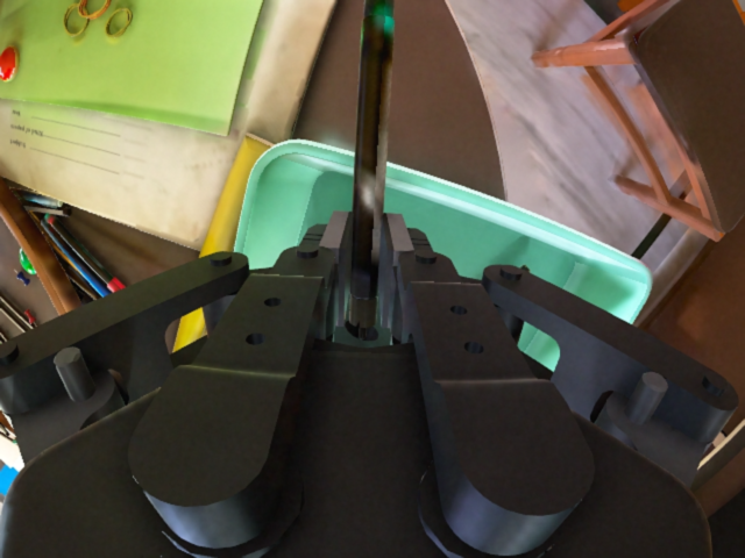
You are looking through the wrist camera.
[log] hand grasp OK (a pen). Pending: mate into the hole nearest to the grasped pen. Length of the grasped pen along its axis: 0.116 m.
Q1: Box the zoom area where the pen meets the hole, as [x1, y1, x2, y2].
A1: [270, 240, 430, 400]
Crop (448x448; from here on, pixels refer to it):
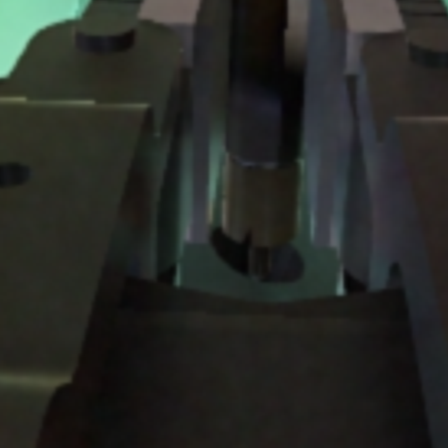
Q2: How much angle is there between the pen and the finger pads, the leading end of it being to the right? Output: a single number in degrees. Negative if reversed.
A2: 0
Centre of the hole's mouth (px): [257, 253]
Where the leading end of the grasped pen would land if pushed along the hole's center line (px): [256, 283]
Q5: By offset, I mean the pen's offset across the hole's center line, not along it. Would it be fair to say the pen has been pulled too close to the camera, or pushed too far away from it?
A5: pulled
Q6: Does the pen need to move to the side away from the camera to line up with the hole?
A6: Yes
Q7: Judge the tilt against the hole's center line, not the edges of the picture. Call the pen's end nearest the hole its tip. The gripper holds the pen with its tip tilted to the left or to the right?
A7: The tip is tilted to the right.
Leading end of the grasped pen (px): [258, 278]
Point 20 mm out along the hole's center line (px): [306, 129]
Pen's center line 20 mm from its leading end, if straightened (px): [309, 150]
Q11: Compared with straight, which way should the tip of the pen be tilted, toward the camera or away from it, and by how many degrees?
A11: Away from the camera, 3°
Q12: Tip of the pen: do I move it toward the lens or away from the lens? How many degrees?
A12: Away from the lens, 3°
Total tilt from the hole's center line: 16 degrees
